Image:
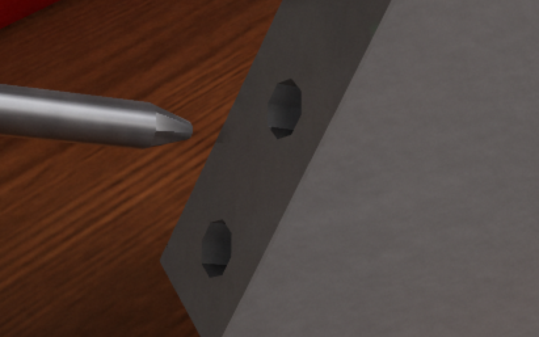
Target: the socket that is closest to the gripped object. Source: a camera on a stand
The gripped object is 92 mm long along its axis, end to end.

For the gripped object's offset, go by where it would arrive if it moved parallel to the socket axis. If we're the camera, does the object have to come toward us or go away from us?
toward us

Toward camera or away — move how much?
5.3 mm toward the camera.

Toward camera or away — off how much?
5.3 mm away from the camera.

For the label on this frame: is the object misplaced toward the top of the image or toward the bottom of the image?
Bottom
